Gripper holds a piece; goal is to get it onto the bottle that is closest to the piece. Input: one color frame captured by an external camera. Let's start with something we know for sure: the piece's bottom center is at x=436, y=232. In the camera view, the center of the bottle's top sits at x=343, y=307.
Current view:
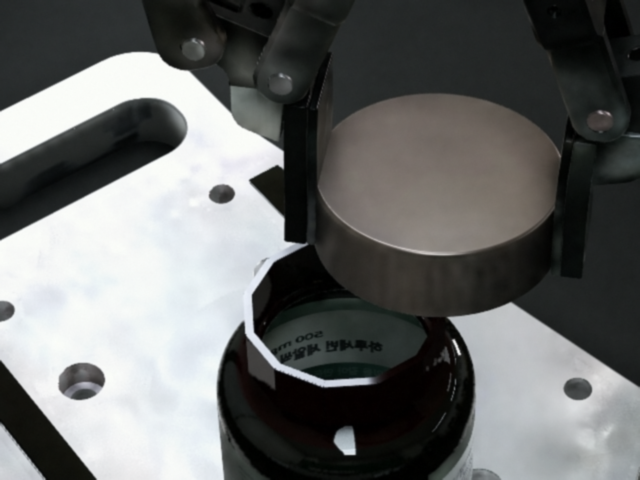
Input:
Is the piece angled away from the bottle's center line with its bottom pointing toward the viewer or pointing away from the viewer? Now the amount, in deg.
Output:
Toward, 6.3°
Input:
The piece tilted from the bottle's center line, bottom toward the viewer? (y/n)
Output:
Yes
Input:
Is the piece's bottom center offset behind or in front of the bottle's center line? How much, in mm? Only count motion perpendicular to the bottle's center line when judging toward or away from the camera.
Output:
In front, 9.6 mm
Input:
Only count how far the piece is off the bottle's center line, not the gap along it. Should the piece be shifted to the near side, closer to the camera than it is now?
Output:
No
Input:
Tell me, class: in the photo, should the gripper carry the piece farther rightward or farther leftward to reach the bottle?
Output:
It should carry it farther leftward.
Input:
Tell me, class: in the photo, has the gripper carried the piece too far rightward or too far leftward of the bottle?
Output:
It has carried it too far rightward.
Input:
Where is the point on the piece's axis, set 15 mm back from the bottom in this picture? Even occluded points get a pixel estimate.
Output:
x=438, y=180
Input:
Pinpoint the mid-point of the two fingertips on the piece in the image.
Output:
x=434, y=240
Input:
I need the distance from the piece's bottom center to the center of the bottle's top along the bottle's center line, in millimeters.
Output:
36.8 mm
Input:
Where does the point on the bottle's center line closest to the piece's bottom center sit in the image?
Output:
x=340, y=201
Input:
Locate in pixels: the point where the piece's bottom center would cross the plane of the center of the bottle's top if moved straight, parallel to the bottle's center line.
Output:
x=434, y=338
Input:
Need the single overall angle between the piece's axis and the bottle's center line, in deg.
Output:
6.4°
